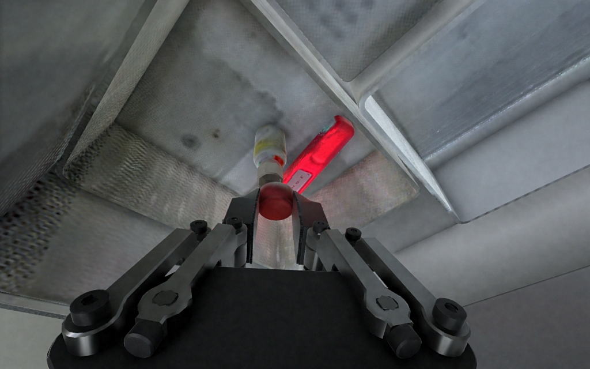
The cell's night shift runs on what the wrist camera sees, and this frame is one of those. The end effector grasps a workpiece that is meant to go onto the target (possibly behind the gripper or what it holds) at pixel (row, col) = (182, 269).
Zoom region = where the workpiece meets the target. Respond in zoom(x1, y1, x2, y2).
zoom(220, 150, 320, 250)
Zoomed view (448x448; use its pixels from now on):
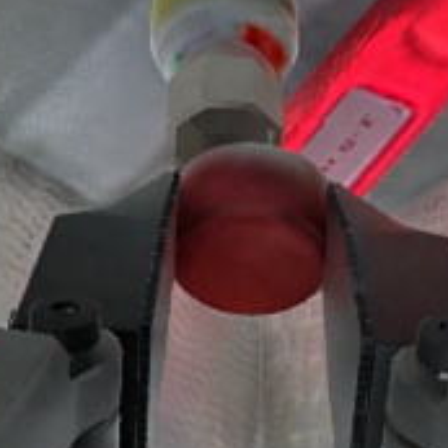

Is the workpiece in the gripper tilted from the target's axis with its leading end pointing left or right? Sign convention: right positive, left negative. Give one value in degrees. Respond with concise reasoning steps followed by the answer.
Leading end at [253, 198]
10 mm back along its center line: [249, 250]
If it were straight, that would be at [254, 250]
The difference has a component of 5.7 px left
At about 7.38 px/mm, that's 5.7 / 7.38 = 0.8 mm
Its back end leans asin(0.8 / 10) = 5° that way, so its leading end points right
So: 5

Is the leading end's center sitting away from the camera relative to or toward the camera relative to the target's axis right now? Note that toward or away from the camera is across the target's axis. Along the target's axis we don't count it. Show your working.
Leading end at [253, 198], target at [223, 143]
Gap along the axis ≈ 7.2 mm
Pushed straight on, it lands at [253, 163]
Its miss has a component of 20.0 px away from the camera
Scale that way ≈ 4.97 px/mm
Offset = 20.0 / 4.97 = 4.0 mm
So: away
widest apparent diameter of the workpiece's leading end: 161 px
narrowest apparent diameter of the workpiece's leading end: 112 px
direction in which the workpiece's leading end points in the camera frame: [0.01, -0.69, 0.73]
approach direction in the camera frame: [-0.07, -0.69, 0.72]
